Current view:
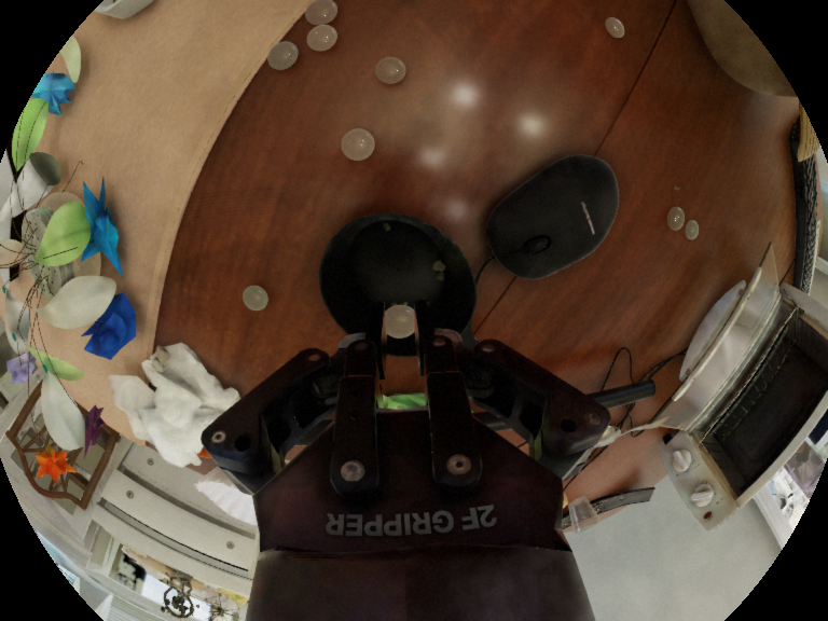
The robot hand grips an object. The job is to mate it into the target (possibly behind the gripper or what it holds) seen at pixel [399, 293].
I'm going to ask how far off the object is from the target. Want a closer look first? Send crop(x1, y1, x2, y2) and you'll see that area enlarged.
crop(220, 180, 510, 470)
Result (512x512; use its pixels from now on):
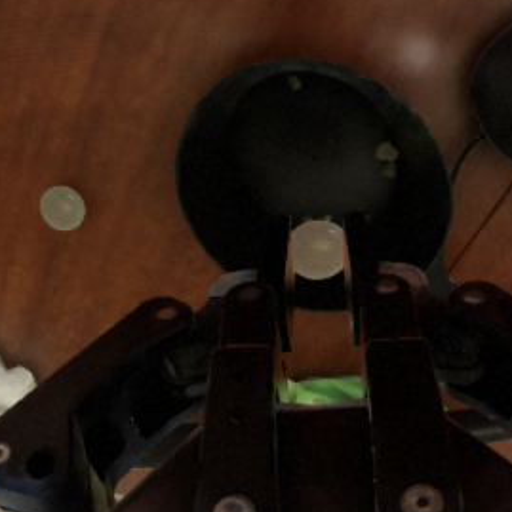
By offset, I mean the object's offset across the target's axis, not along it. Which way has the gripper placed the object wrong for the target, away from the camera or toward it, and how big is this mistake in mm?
Away from the camera, 10 mm.
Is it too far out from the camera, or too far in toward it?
Too far out from the camera, 10 mm.
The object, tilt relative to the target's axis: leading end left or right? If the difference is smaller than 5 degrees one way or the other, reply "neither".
neither
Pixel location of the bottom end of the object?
x=317, y=242
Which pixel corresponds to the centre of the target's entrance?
x=317, y=200
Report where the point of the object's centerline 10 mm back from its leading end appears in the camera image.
x=318, y=262
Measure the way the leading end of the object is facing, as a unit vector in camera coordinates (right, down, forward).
[-0.07, -0.57, 0.82]
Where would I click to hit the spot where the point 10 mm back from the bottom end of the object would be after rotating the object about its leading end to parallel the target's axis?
x=318, y=259
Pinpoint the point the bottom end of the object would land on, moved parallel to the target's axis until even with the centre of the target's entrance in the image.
x=316, y=229
